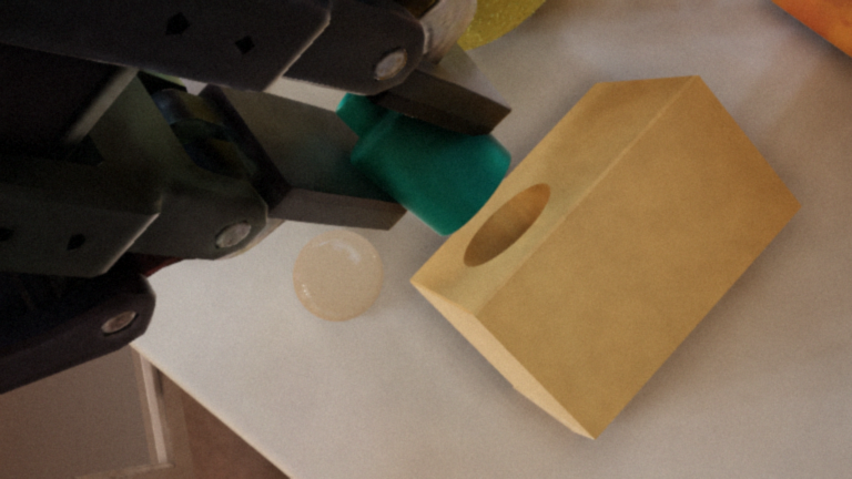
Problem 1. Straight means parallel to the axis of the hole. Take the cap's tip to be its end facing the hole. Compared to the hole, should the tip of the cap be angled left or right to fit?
Left.
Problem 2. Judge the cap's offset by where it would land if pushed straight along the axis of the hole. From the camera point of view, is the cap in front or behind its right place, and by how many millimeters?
In front, 6 mm
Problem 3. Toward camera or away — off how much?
6 mm toward the camera.
